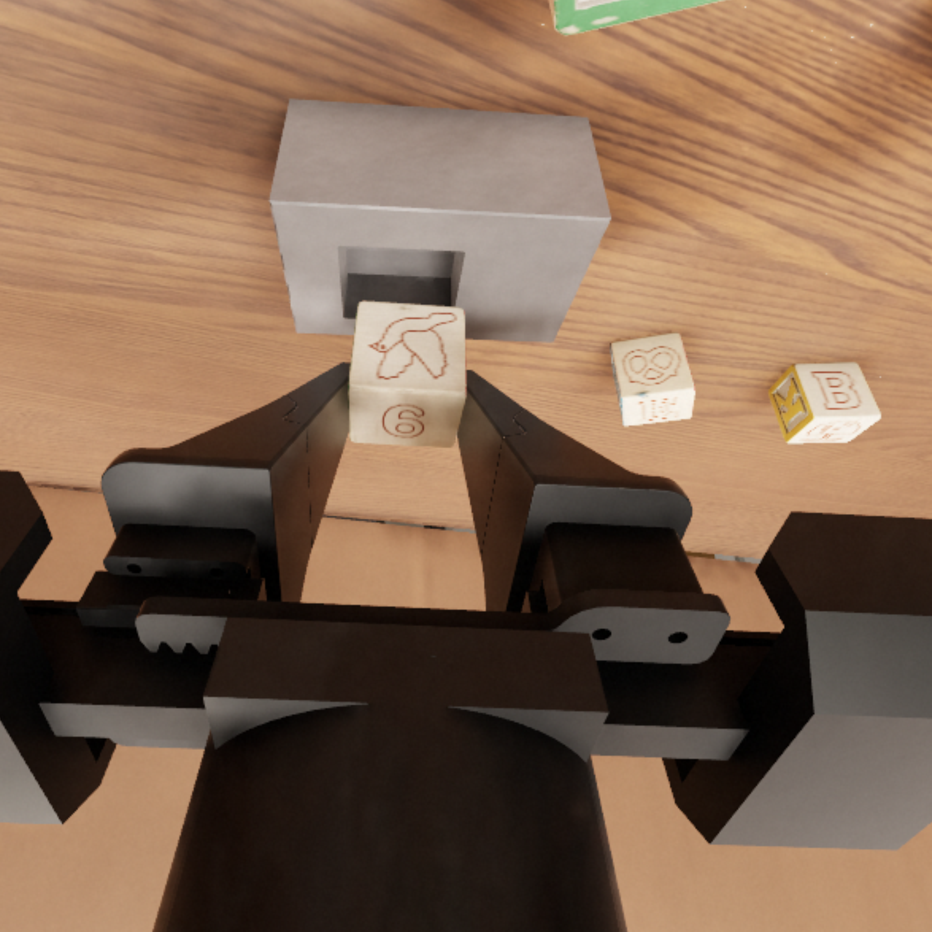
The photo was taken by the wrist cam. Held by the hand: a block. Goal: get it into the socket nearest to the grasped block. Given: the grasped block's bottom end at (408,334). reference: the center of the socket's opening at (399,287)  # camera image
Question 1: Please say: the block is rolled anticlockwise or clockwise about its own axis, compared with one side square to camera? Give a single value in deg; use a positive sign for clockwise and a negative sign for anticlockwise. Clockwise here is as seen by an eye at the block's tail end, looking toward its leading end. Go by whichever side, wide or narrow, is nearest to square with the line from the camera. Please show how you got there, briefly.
Across its leading end, its midline runs from (358,331) to (458,337)
Square to the camera, that would run from (358,331) to (458,336)
So it's rolled about 1° clockwise
=> 1
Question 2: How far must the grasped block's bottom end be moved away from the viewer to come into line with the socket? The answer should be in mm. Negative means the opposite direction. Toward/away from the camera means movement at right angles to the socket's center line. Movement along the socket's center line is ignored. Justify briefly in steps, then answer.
Leading end at (408,334), socket at (399,287)
Gap along the axis ≈ 7.4 mm
Pushed straight in, it lands at (409,314)
Its miss has a component of 26.5 px away from the viewer
Scale that way ≈ 1.99 px/mm
Offset = 26.5 / 1.99 = 13.3 mm
=> -13.3
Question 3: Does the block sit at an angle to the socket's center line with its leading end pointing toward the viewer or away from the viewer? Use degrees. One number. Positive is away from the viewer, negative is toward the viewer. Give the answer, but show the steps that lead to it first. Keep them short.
Leading end at (408,334)
20 mm back along its center line: (406,390)
If it were straight, that would be at (407,393)
The difference has a component of 2.8 px toward the viewer
At about 1.65 px/mm, that's 2.8 / 1.65 = 1.7 mm
Its tail end leans asin(1.7 / 20) = 5° that way, so its leading end points away from the viewer
=> 5
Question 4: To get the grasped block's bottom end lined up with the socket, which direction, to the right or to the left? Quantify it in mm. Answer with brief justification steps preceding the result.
Leading end at (408,334), socket at (399,287)
Gap along the axis ≈ 7.4 mm
Pushed straight in, it lands at (409,314)
Its miss has a component of 10.1 px to the right
Scale that way ≈ 3.35 px/mm
Offset = 10.1 / 3.35 = 3.0 mm
=> left, 3.0 mm
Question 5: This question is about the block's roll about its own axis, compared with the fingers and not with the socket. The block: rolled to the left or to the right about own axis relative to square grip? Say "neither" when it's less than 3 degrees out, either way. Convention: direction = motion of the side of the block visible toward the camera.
neither
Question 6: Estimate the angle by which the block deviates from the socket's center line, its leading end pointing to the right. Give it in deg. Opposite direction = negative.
1
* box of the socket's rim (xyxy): [337, 245, 465, 322]
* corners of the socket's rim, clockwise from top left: (337,245), (465,251), (452,322), (343,318)
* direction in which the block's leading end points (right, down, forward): [0.02, -0.79, 0.61]
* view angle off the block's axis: 52 degrees
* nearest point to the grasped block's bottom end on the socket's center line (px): (399,308)
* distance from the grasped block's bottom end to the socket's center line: 13.7 mm
